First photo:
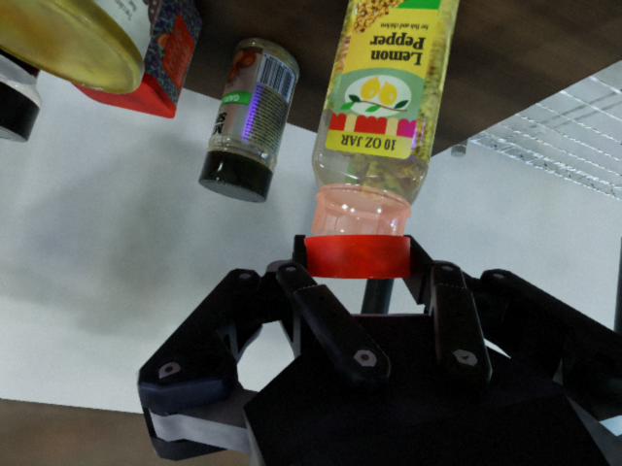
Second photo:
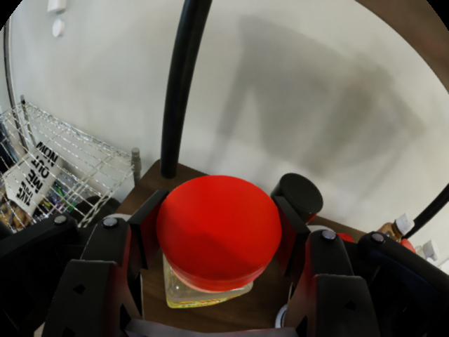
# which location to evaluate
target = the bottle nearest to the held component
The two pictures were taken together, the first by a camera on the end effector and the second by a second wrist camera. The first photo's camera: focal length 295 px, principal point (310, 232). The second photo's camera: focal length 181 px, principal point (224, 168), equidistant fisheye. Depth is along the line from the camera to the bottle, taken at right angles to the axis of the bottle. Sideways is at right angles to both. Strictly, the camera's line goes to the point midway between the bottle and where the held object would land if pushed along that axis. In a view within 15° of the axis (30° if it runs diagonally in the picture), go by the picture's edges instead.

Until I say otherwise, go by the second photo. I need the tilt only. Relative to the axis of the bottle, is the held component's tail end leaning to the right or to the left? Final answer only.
Left
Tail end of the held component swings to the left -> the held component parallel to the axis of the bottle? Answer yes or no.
No
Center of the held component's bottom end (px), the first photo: (355, 238)
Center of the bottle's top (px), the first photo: (361, 208)
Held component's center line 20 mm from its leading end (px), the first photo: (355, 276)
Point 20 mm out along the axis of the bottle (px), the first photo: (354, 243)
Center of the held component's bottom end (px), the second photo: (218, 238)
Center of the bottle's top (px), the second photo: (211, 249)
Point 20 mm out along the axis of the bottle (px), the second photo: (220, 235)
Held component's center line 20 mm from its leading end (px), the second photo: (219, 216)
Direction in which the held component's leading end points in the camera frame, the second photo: [-0.05, 0.77, 0.64]
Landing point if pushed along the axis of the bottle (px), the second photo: (211, 250)
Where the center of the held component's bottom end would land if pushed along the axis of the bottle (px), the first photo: (361, 207)
